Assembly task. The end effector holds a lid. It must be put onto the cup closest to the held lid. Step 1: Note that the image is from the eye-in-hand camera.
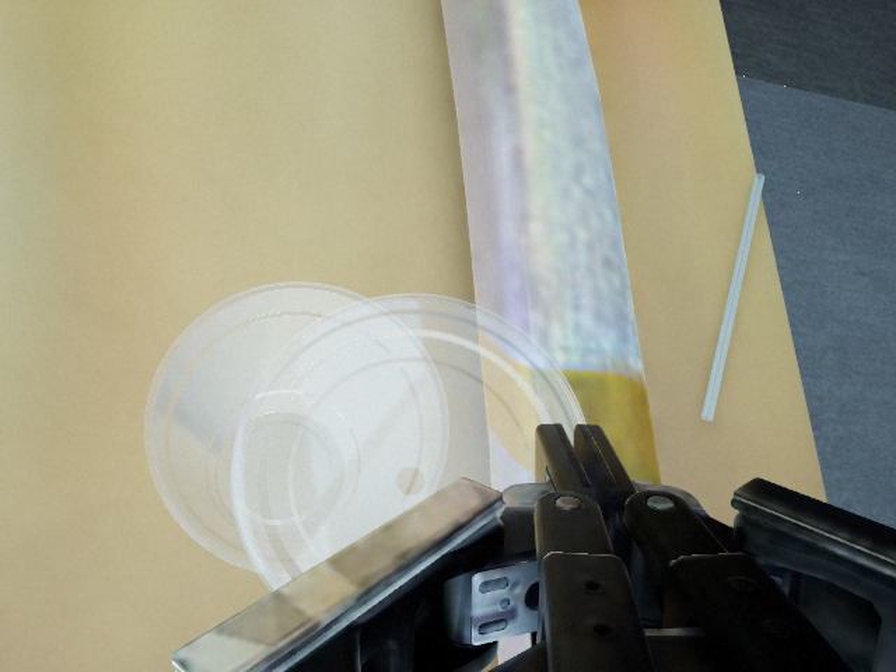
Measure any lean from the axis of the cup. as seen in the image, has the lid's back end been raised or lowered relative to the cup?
it's been lowered.
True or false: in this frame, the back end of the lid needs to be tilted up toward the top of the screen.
True
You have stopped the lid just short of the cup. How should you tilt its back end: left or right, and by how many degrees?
Right, 16°
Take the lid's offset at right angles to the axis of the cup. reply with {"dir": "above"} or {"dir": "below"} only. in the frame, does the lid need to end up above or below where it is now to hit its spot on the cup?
{"dir": "above"}
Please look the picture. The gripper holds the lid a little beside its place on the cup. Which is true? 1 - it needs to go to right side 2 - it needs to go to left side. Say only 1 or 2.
2
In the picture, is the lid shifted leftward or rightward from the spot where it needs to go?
It's shifted rightward.
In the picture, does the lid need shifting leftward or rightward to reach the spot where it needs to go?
It needs shifting leftward.
